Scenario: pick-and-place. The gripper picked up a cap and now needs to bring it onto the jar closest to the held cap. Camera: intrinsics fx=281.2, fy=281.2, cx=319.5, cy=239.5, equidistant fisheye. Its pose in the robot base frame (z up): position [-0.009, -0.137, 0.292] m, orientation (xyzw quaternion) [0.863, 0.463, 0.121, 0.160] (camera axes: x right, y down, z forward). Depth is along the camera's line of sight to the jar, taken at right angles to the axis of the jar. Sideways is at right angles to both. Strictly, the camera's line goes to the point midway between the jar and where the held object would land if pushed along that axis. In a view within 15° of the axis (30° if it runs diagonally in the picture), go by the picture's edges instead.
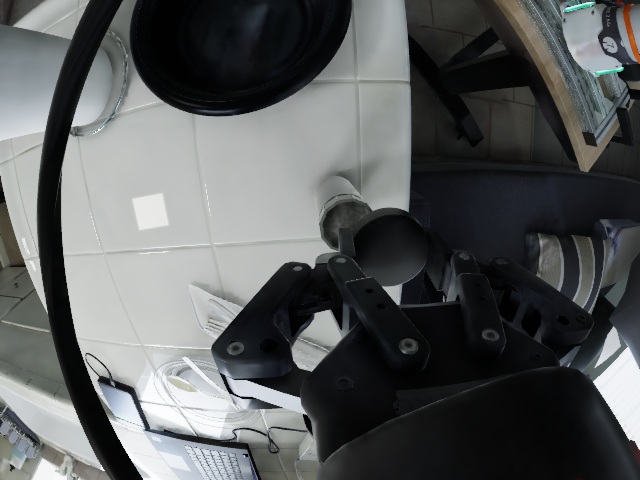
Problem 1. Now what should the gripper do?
Tilt the cap's back end 7° to the right, pivoting on its leading end. Move the cap 16 mm to the left and 10 mm toward the viewer. Then push it straight on.
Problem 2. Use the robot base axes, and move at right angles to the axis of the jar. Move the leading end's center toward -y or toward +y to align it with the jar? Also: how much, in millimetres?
-y, 16 mm
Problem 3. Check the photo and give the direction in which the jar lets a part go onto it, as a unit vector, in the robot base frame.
[0.00, 0.00, -1.00]
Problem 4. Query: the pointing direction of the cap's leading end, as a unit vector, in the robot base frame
[0.01, 0.11, -0.99]
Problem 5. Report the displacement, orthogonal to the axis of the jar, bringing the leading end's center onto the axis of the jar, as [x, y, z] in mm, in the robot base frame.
[-10.4, -15.6, 0.0]
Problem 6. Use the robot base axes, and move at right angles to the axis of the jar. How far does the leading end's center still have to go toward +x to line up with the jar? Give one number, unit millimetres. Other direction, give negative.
-10
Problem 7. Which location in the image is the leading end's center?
[387, 243]
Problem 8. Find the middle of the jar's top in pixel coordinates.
[348, 226]
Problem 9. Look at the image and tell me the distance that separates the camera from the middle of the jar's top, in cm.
18.9 cm
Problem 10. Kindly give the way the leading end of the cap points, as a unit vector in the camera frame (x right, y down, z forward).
[0.04, -0.44, 0.90]
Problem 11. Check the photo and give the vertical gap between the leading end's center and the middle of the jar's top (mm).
29 mm
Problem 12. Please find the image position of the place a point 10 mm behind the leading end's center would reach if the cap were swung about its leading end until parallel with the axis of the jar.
[392, 250]
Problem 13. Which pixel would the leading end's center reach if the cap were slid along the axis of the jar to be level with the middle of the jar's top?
[375, 226]
